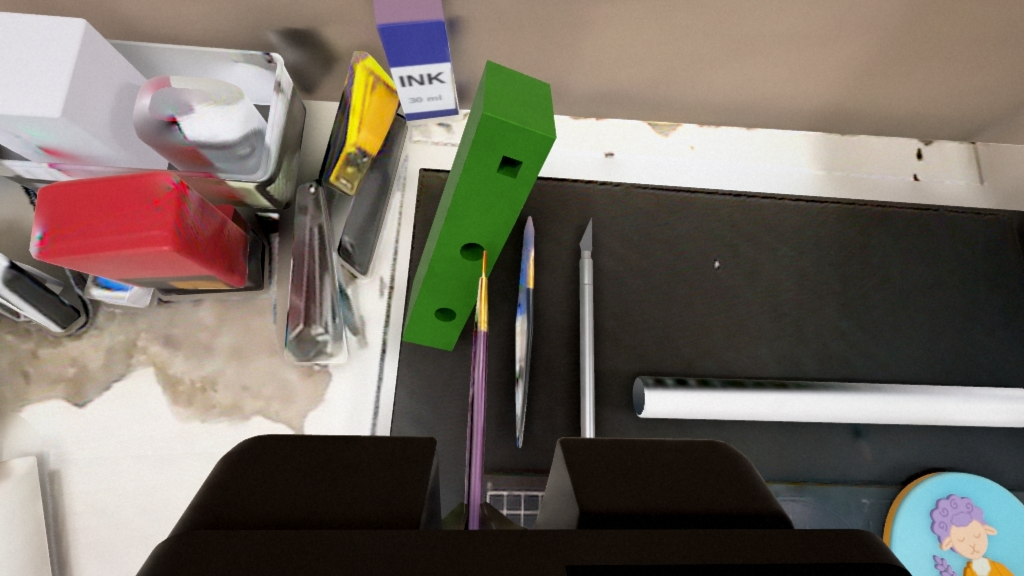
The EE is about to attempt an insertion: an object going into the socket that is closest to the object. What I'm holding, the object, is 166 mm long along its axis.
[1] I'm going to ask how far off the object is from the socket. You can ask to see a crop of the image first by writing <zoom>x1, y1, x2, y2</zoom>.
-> <zoom>430, 190, 540, 300</zoom>
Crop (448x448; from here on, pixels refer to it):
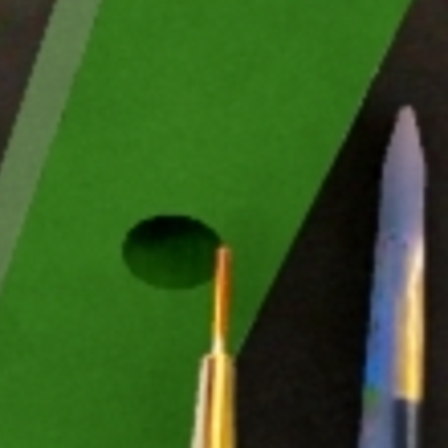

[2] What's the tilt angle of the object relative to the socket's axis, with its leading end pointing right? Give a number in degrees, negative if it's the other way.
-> -1

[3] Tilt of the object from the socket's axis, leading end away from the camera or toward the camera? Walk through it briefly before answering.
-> If it were straight, the object would be seen about 42° from end-on
It's seen about 56° from end-on
Its rear end leans 56 - 42 = 14° away from the camera, so its leading end points toward the camera
Answer: toward

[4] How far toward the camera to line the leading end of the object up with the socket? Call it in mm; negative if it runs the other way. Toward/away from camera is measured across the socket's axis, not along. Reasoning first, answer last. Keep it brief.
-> Leading end at (224, 250), socket at (173, 252)
Gap along the axis ≈ 2.3 mm
Pushed straight in, it lands at (224, 234)
Its miss has a component of 21.7 px toward the camera
Scale that way ≈ 7.14 px/mm
Offset = 21.7 / 7.14 = 3.0 mm
Answer: -3.0

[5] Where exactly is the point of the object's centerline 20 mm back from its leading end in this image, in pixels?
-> (216, 421)

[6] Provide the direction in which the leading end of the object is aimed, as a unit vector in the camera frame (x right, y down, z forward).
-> [0.01, -0.87, 0.49]

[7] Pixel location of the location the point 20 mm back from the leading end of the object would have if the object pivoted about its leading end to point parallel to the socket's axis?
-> (216, 391)

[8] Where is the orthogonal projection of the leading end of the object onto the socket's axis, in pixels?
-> (172, 268)
